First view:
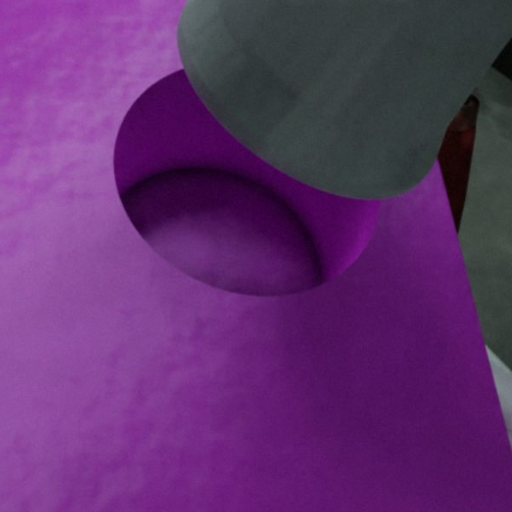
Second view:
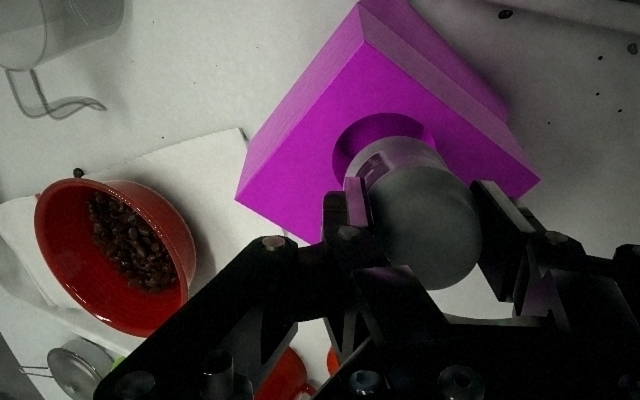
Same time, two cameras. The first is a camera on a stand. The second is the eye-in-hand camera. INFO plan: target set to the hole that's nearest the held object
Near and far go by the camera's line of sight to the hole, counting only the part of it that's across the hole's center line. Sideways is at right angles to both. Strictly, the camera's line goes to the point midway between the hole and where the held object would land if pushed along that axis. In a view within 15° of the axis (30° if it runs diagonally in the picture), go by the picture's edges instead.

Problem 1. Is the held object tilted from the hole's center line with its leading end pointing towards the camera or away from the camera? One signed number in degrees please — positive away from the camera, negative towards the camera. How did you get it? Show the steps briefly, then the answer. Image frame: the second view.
Leading end at (396, 188)
50 mm back along its center line: (419, 225)
If it were straight, that would be at (412, 272)
The difference has a component of 38.9 px towards the camera
At about 2.34 px/mm, that's 38.9 / 2.34 = 16.6 mm
Its tail end leans asin(16.6 / 50) = 19° that way, so its leading end points away from the camera
Final answer: +19
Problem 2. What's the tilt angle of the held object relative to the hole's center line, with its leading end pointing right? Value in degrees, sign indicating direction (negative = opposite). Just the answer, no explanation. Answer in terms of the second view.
-6
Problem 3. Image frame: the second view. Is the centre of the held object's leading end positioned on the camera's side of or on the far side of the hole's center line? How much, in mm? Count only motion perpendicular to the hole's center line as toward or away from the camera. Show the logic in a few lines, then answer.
The second view: leading end at (396, 188), hole at (383, 160)
The first view: leading end at (305, 92), hole at (250, 172)
Let g be the gap along the axis, d the offset away from the second view's camera, and s the offset to the right in the second view
s ≈ 3.0 mm
In the second view it looks 12.4 mm out along the axis: 0.51 g + 0.86 d - 0.01 s = 12.4
In the first view it looks 14.4 mm out along the axis: 0.58 g - 0.8 d - 0.16 s = 14.4
Solving: g = 25.1 mm, d = -0.4 mm
Final answer: 0.4 mm to the camera's side
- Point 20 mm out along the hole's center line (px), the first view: (279, 103)
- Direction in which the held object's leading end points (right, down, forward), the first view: [-0.45, 0.57, 0.68]
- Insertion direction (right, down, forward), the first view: [-0.22, 0.41, 0.89]
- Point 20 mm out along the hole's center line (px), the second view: (388, 184)
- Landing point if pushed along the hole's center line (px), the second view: (390, 158)
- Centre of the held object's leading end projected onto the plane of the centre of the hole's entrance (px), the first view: (265, 180)
